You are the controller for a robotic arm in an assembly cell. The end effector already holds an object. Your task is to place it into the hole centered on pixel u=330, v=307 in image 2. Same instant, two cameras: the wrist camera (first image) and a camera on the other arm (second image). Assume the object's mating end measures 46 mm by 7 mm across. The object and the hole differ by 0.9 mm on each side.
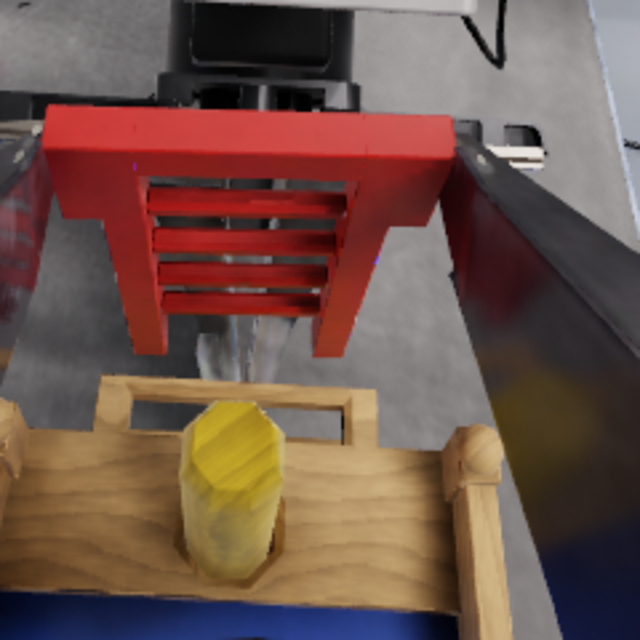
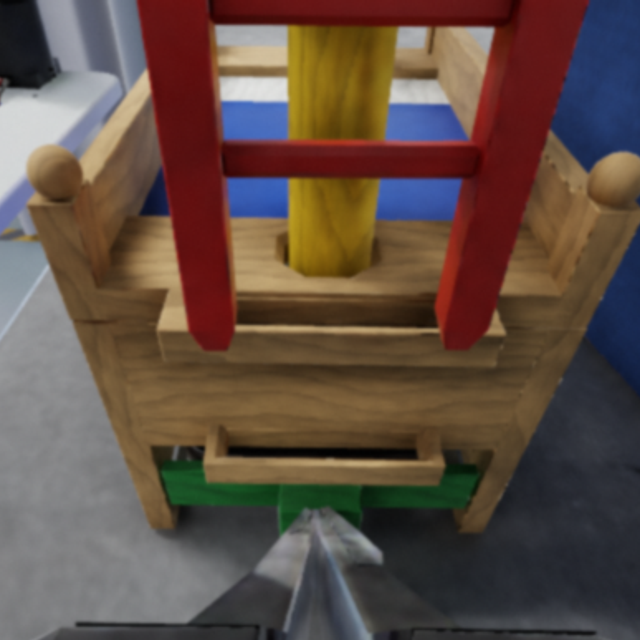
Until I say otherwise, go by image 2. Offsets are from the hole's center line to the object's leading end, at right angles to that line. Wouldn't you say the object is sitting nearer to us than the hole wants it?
Yes
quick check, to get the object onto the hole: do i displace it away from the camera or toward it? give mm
away from the camera, 13.6 mm
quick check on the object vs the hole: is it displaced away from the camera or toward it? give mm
toward the camera, 13.6 mm
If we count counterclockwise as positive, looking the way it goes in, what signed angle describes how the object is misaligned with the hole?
2°
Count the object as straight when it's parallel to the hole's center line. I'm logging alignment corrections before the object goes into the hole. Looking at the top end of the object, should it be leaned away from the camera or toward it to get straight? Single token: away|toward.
toward
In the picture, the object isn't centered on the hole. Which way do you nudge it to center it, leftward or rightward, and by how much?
Leftward, 1.5 mm
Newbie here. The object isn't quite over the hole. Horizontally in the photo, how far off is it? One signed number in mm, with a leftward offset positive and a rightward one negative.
-1.5 mm
